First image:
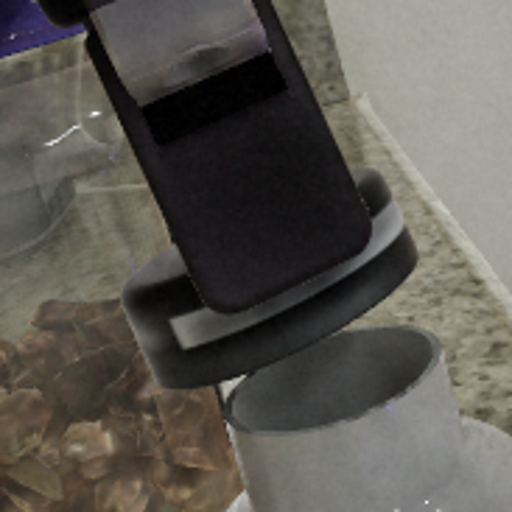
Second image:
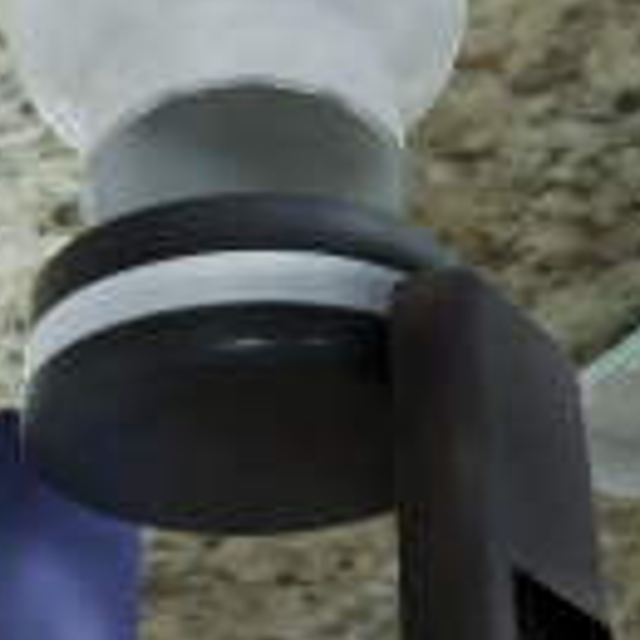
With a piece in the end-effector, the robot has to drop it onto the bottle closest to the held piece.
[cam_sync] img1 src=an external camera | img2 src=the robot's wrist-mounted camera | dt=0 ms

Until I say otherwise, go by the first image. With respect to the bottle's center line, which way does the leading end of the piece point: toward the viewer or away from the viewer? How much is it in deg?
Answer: 6° toward
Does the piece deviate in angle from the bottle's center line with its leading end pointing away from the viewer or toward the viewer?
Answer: toward
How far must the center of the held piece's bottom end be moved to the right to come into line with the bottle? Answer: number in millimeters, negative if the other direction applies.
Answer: 3.4
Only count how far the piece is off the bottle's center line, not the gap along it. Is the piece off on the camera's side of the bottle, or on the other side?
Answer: the other side
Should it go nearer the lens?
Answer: Yes
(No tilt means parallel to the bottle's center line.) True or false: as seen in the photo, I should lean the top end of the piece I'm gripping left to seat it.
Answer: False
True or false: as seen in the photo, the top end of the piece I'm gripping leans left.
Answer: True
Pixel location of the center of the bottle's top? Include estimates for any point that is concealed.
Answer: (333, 375)
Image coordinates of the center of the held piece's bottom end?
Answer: (290, 315)
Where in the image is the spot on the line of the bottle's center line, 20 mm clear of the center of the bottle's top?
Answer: (295, 242)
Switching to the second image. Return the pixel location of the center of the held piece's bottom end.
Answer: (247, 303)
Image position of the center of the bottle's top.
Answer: (245, 194)
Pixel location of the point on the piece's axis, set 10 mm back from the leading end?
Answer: (252, 411)
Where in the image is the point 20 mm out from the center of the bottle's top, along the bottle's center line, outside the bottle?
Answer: (256, 378)
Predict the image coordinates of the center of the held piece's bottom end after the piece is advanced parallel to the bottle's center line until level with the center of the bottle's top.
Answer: (243, 222)
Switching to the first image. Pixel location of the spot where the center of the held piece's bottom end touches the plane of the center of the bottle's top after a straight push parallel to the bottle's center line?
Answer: (308, 377)
